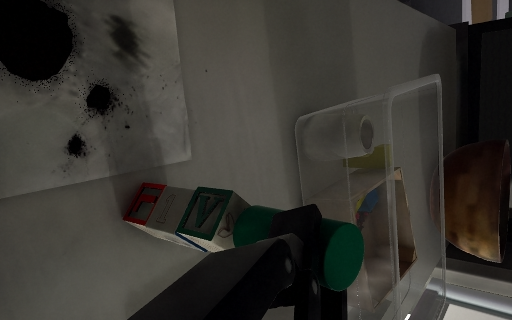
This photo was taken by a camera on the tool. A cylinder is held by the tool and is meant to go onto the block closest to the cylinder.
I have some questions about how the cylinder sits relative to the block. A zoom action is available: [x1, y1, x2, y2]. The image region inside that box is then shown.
[190, 90, 420, 320]
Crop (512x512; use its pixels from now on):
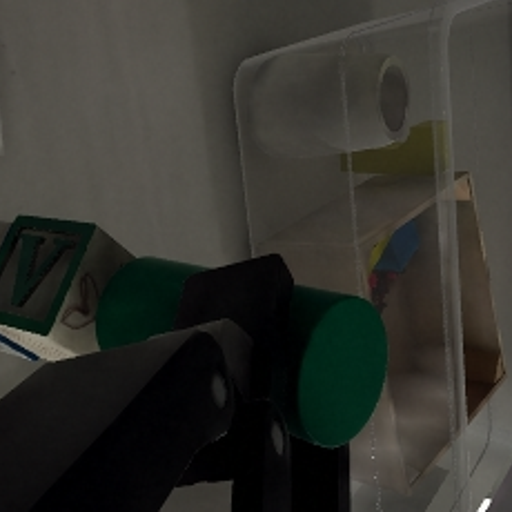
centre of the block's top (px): (108, 304)
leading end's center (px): (140, 313)
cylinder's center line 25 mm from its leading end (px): (212, 335)
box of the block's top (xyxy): [47, 222, 160, 381]
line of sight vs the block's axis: 49 degrees
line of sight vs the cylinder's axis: 42 degrees
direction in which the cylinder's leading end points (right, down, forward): [-0.64, -0.04, 0.76]
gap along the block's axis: 8.0 mm
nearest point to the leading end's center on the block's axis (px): (132, 309)
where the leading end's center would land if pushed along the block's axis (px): (116, 308)
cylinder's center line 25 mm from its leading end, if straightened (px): (224, 331)

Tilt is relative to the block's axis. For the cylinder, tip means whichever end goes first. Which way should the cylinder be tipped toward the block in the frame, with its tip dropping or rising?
dropping

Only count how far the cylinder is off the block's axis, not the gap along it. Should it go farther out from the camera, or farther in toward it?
Farther in toward the camera, 3.5 mm.

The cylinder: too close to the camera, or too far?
Too far

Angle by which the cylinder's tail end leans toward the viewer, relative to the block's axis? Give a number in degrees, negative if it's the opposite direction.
10
